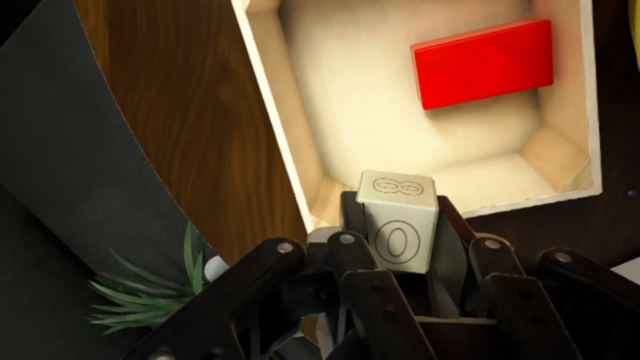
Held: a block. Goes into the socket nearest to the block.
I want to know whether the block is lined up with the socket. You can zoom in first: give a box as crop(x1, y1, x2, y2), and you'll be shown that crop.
crop(290, 150, 480, 340)
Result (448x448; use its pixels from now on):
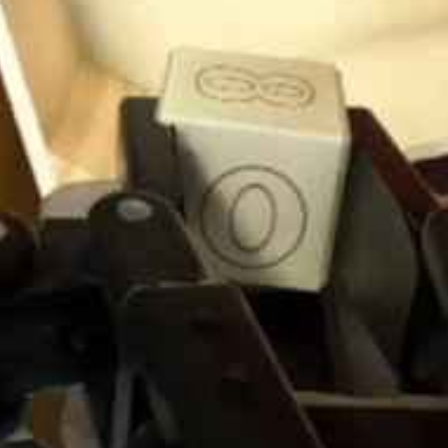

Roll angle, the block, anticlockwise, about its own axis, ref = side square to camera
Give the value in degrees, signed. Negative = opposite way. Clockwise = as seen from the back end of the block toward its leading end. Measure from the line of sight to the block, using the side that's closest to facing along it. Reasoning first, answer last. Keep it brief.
Across its leading end, its midline runs from (150, 223) to (321, 246)
Square to the camera, that would run from (150, 220) to (321, 249)
So it's rolled about 4° anticlockwise
So: 4

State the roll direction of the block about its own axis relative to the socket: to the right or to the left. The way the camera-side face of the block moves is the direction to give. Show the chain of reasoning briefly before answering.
Across its leading end, its midline runs from (150, 223) to (321, 246)
Matched to the socket, that would run from (150, 225) to (321, 244)
So it's rolled about 3° to the left
So: Left

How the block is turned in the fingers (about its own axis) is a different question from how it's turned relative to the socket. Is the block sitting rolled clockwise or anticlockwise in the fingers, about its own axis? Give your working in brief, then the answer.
Across its leading end, its midline runs from (150, 223) to (321, 246)
Square in the fingers, that would run from (150, 231) to (319, 238)
So it's rolled about 10° clockwise
So: Clockwise

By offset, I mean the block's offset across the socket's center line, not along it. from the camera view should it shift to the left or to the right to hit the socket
to the left

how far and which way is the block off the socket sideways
3.1 mm right

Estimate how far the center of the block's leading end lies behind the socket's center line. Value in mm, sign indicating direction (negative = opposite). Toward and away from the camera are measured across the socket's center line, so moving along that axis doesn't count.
-0.5

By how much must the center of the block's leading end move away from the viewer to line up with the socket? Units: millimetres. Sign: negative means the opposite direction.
0.5

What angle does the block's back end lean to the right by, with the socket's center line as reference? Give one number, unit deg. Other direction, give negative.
15

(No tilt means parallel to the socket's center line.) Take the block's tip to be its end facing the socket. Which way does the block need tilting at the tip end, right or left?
Right

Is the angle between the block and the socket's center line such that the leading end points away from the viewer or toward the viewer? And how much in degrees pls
Away, 4°

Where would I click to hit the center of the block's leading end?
(235, 234)

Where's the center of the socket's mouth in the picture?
(236, 344)

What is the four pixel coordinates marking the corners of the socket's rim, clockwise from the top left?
(150, 303), (319, 286), (339, 393), (142, 409)

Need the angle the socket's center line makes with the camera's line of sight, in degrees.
53°

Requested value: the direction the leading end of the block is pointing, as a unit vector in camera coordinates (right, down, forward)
[-0.05, 0.90, 0.43]

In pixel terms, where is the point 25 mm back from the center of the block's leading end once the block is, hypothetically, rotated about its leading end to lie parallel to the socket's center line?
(213, 108)

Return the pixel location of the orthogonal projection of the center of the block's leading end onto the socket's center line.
(217, 235)

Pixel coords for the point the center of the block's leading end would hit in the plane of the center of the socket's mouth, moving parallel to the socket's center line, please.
(253, 343)

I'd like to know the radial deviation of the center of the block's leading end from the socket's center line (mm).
3.2 mm
